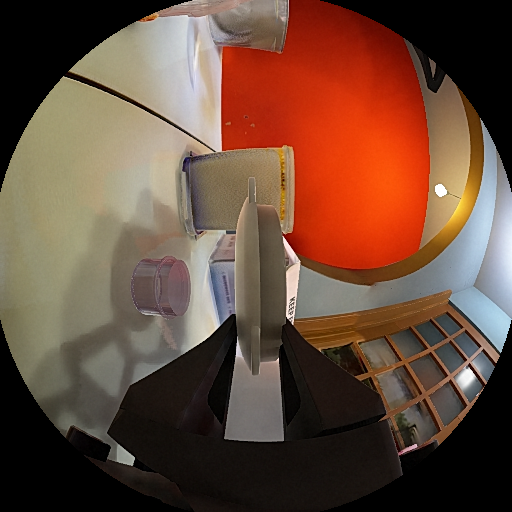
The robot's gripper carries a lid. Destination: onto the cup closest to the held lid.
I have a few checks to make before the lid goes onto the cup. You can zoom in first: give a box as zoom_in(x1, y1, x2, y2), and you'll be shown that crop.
zoom_in(120, 200, 310, 390)
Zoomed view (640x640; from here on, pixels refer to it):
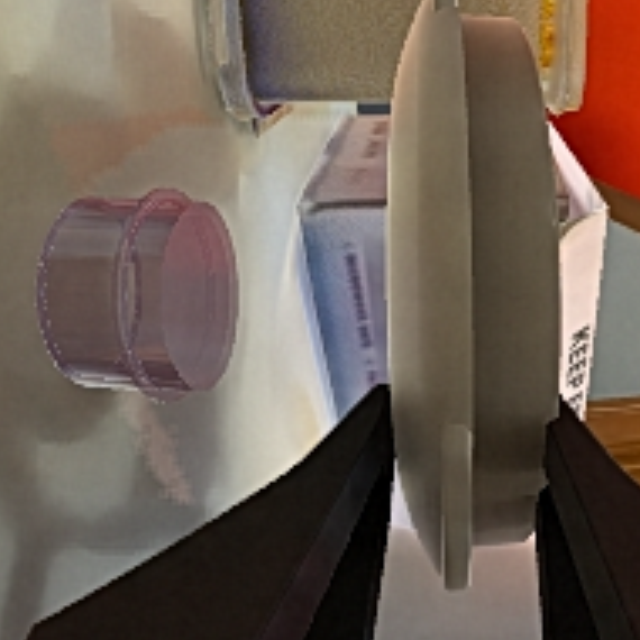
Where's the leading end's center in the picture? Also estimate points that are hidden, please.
(401, 282)
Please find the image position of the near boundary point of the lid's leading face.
(383, 278)
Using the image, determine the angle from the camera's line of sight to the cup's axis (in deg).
66
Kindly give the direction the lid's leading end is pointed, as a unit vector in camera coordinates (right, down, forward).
[-1.00, 0.01, -0.05]
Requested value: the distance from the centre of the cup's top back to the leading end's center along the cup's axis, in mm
39
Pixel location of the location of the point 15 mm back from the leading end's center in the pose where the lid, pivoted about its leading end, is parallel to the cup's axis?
(463, 281)
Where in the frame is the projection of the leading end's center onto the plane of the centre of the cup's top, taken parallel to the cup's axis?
(248, 281)
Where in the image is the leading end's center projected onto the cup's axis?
(386, 298)
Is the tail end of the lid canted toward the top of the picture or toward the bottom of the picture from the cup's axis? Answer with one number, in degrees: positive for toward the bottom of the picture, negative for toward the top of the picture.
0
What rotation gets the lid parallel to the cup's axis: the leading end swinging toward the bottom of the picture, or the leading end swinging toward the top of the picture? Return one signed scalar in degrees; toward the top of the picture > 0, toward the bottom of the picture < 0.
0
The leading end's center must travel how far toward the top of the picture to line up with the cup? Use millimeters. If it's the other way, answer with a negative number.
-4
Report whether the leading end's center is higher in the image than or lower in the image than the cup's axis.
higher
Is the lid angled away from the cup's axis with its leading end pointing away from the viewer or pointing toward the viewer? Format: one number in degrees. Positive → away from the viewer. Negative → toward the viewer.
-3
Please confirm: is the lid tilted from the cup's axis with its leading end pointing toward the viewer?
yes
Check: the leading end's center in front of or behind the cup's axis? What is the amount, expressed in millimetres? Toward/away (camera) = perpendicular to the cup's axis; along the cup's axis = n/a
27 mm behind
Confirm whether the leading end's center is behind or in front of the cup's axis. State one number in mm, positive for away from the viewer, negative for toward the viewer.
27
